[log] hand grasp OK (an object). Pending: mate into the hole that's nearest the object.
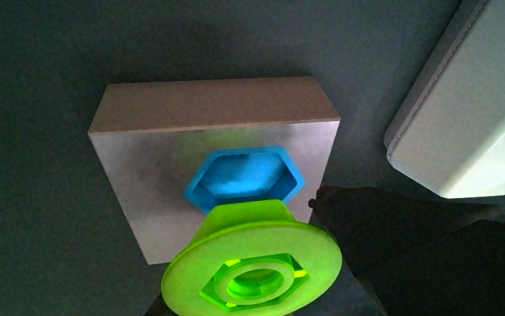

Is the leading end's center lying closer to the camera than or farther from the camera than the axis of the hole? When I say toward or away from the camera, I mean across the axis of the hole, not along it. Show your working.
Leading end at (246, 236), hole at (245, 188)
Gap along the axis ≈ 12.8 mm
Pushed straight in, it lands at (240, 194)
Its miss has a component of 4.6 px farther from the camera
Scale that way ≈ 2.4 px/mm
Offset = 4.6 / 2.4 = 1.9 mm
Final answer: Farther

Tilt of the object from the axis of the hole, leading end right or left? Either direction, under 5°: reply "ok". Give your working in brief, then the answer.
Leading end at (246, 236)
10 mm back along its center line: (254, 276)
If it were straight, that would be at (253, 278)
The difference has a component of 1.2 px right
At about 4.81 px/mm, that's 1.2 / 4.81 = 0.2 mm
Its tail end leans asin(0.2 / 10) = 1° that way, so its leading end points left
Final answer: ok

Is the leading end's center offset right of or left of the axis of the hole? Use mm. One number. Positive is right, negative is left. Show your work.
Leading end at (246, 236), hole at (245, 188)
Gap along the axis ≈ 12.8 mm
Pushed straight in, it lands at (240, 194)
Its miss has a component of 6.5 px left
Scale that way ≈ 3.78 px/mm
Offset = 6.5 / 3.78 = 1.7 mm
Final answer: -1.7

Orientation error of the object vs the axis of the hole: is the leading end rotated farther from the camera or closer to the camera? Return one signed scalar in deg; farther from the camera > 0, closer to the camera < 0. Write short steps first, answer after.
Leading end at (246, 236)
10 mm back along its center line: (254, 276)
If it were straight, that would be at (253, 278)
The difference has a component of 2.0 px closer to the camera
At about 2.03 px/mm, that's 2.0 / 2.03 = 1.0 mm
Its tail end leans asin(1.0 / 10) = 6° that way, so its leading end points farther from the camera
Final answer: +6
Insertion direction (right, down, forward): [-0.15, -0.68, 0.71]
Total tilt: 6°
